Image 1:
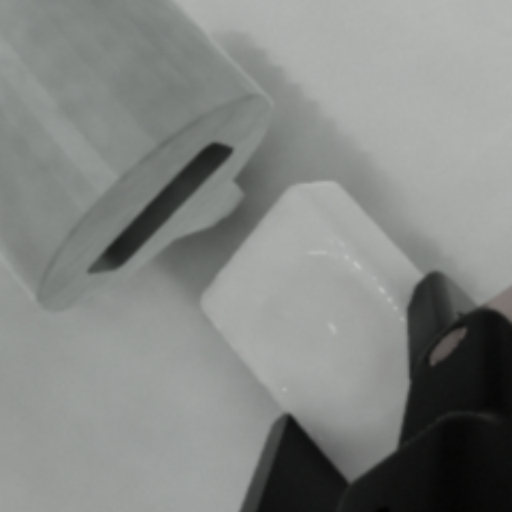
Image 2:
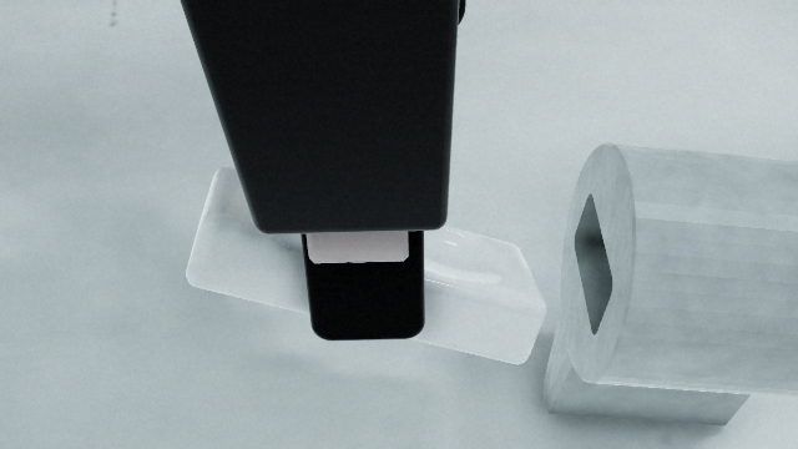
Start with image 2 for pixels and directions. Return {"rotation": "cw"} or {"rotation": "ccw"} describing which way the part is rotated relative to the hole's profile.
{"rotation": "ccw"}

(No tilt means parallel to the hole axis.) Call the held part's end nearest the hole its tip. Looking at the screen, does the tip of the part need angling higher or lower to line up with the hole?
Higher

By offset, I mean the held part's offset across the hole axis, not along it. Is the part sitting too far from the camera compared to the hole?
No

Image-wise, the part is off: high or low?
Low

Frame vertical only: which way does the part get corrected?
Toward the top

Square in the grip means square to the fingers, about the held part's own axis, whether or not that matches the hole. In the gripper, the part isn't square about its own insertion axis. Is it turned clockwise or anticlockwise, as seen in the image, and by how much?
anticlockwise, 12.0°

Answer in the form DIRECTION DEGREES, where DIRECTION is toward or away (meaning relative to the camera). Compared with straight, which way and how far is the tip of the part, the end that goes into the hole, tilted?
away 8.5

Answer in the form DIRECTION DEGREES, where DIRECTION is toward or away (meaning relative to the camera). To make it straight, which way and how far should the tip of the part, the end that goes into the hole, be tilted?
toward 8.5

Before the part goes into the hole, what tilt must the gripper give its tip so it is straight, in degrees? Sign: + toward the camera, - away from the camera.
+8.5°
